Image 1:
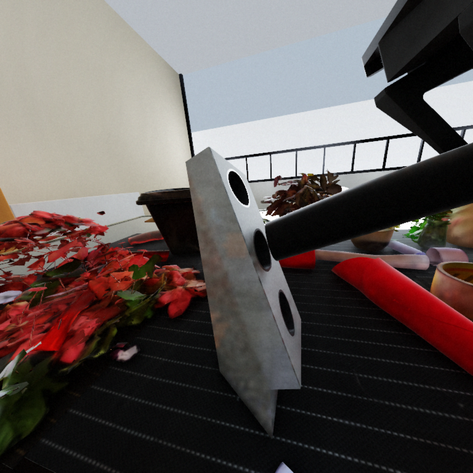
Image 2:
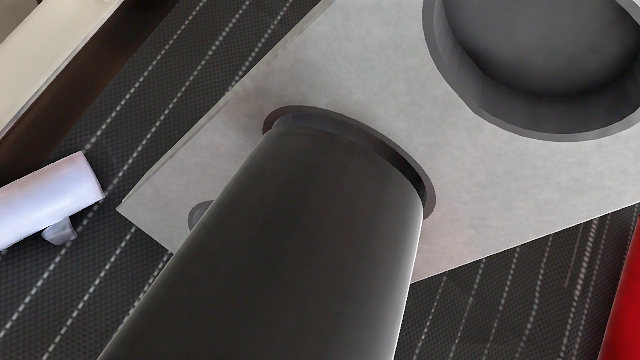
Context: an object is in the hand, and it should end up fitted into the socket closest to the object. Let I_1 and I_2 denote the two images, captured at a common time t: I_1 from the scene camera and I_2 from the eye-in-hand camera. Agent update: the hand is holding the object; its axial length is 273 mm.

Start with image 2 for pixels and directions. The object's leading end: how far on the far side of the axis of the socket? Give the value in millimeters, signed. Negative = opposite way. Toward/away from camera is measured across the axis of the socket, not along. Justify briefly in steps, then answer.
Image 2: leading end at (341, 183), socket at (346, 170)
Image 1: leading end at (271, 241), socket at (262, 248)
Let g be the gap along the axis, d the offset away from image 2's camera, and s the offset to the right in image 2
s ≈ 0.0 mm
In image 2 it looks 3.5 mm out along the axis: 0.68 g + 0.73 d = 3.5
In image 1 it looks 8.6 mm out along the axis: 0.97 g + 0.14 d + 0.21 s = 8.6
Solving: g = 9.4 mm, d = -4.0 mm
Answer: -4.0
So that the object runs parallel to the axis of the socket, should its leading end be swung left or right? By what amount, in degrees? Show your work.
Leading end at (341, 183)
30 mm back along its center line: (298, 276)
If it were straight, that would be at (302, 279)
The difference has a component of 3.8 px left
At about 4.89 px/mm, that's 3.8 / 4.89 = 0.8 mm
Its rear end leans asin(0.8 / 30) = 2° that way, so its leading end points right
Answer: left, 2 degrees
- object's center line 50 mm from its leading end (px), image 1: (339, 217)
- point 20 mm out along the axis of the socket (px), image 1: (286, 240)
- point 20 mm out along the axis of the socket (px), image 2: (324, 223)
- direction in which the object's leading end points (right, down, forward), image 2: [0.32, -0.63, 0.71]
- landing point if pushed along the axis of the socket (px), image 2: (350, 160)
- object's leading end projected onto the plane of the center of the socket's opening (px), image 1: (260, 244)
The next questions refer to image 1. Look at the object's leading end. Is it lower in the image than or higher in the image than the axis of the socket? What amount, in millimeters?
higher, 3.5 mm
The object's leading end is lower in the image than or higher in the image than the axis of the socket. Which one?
higher
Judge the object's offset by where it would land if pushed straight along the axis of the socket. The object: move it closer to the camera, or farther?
Farther
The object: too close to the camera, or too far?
Too close
